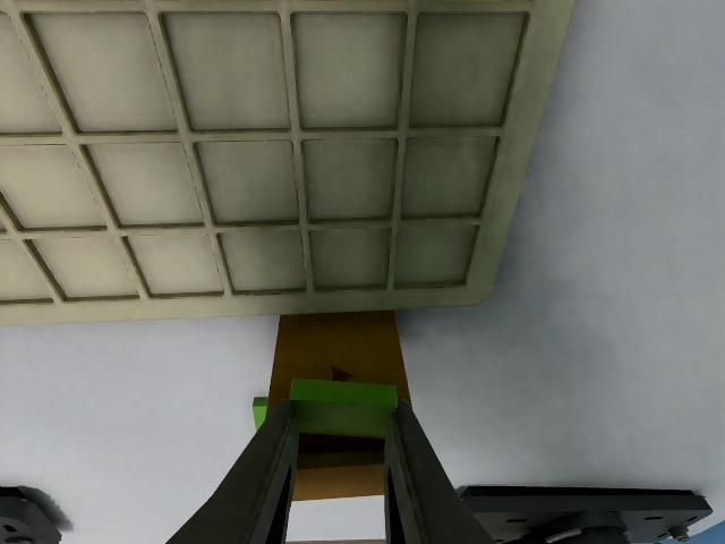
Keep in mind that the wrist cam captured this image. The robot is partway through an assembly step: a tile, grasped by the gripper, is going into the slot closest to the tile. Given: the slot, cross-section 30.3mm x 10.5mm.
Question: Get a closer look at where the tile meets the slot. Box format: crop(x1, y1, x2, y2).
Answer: crop(210, 260, 420, 470)
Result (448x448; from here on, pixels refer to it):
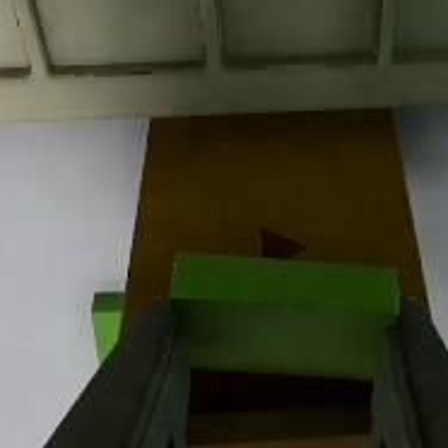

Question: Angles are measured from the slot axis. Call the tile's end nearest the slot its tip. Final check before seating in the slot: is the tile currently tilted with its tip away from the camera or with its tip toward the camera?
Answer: It is tilted with its tip 12.5° away from the camera.

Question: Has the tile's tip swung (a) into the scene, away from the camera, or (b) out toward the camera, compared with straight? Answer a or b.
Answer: a

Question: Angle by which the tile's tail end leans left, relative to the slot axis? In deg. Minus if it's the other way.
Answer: -2.0

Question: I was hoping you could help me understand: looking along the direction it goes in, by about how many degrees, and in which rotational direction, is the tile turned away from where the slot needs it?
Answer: 6.3° clockwise

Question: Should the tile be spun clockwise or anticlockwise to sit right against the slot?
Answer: anticlockwise

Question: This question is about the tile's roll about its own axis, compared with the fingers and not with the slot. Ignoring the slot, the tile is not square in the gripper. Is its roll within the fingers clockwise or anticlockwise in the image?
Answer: Clockwise

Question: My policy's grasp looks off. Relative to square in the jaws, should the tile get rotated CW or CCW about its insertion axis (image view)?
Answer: CCW

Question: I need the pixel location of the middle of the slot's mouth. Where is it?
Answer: [278, 370]

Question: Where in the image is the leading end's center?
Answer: [282, 354]

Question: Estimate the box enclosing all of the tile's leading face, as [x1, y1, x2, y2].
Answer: [185, 327, 375, 381]

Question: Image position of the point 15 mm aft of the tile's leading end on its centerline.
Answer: [283, 314]

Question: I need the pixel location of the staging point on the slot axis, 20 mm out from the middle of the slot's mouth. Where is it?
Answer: [272, 286]

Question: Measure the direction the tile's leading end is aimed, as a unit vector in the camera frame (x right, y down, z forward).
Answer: [-0.06, 0.63, 0.77]

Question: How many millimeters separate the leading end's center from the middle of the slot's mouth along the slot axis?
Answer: 4.5 mm

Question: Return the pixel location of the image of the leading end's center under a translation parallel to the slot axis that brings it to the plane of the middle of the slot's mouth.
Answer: [283, 371]
